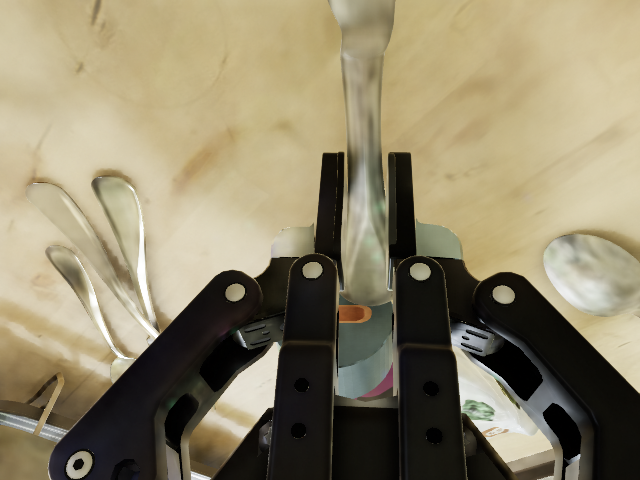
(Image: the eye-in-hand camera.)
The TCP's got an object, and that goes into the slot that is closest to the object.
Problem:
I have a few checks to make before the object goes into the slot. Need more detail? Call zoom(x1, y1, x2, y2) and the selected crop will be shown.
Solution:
zoom(210, 100, 490, 380)
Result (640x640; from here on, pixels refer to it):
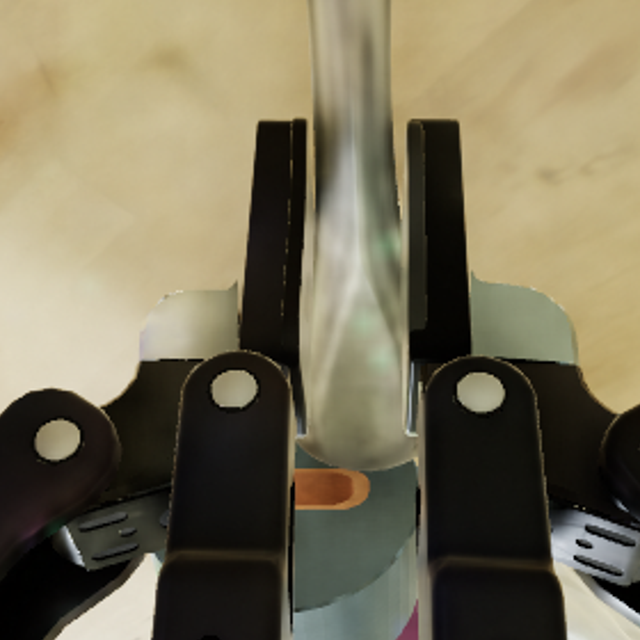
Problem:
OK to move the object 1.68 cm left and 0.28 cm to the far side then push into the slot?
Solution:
Not yet. Tilt the object's tail end 6° to the far side, pivoting on its leading end. Then make that move, and push it straight in.
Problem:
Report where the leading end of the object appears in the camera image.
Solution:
(365, 465)
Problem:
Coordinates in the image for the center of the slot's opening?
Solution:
(279, 488)
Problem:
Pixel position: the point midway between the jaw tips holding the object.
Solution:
(356, 173)
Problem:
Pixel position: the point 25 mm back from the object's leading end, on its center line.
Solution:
(362, 385)
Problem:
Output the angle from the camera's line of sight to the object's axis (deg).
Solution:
33°
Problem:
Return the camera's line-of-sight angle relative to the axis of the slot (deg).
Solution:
38°
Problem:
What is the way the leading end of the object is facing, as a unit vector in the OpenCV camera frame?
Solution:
[0.10, 0.64, 0.76]
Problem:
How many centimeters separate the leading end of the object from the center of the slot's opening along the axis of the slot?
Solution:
0.88 cm
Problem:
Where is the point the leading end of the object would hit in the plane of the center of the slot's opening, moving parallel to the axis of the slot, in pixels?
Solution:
(366, 493)
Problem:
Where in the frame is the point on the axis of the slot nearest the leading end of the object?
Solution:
(276, 460)
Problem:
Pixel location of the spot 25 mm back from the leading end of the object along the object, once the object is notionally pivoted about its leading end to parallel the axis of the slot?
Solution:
(362, 374)
